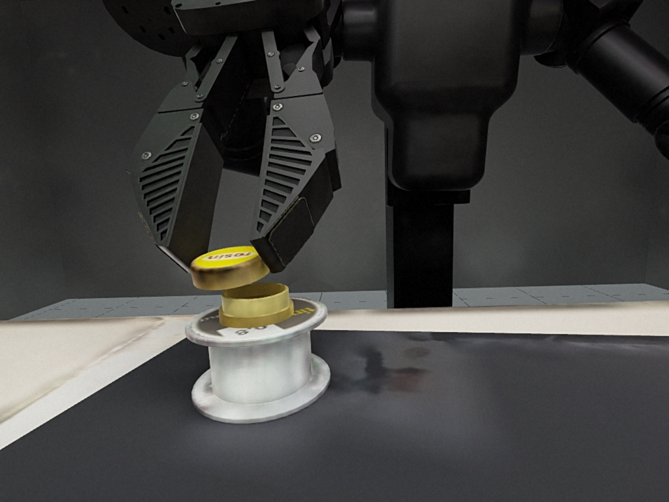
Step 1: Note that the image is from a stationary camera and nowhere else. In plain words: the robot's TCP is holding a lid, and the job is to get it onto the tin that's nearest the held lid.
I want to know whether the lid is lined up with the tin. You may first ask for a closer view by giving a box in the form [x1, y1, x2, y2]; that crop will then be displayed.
[120, 200, 300, 380]
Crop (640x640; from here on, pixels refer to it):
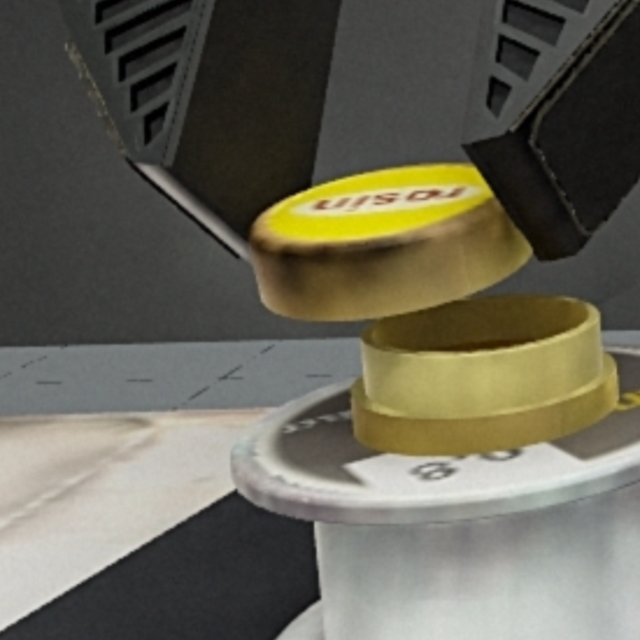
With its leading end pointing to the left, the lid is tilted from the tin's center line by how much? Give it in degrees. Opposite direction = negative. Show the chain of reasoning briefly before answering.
Leading end at (401, 266)
10 mm back along its center line: (384, 182)
If it were straight, that would be at (393, 178)
The difference has a component of 9.4 px to the left
At about 9.37 px/mm, that's 9.4 / 9.37 = 1.0 mm
Its upper end leans asin(1.0 / 10) = 6° that way, so its leading end points to the right
Final answer: -6
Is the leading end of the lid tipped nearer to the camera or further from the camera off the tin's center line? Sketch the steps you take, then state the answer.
Leading end at (401, 266)
10 mm back along its center line: (384, 182)
If it were straight, that would be at (393, 178)
The difference has a component of 1.6 px nearer to the camera
At about 1.19 px/mm, that's 1.6 / 1.19 = 1.3 mm
Its upper end leans asin(1.3 / 10) = 7° that way, so its leading end points further from the camera
Final answer: Further
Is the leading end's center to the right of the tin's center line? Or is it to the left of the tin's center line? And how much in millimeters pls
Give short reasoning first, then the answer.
Leading end at (401, 266), tin at (482, 321)
Gap along the axis ≈ 7.1 mm
Pushed straight on, it lands at (406, 326)
Its miss has a component of 76.1 px to the left
Scale that way ≈ 9.04 px/mm
Offset = 76.1 / 9.04 = 8.4 mm
Final answer: 8.4 mm left
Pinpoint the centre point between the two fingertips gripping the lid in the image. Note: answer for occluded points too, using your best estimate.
(370, 215)
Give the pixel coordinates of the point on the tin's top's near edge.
(488, 352)
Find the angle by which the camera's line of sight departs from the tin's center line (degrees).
76
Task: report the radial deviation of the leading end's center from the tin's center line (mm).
8.5
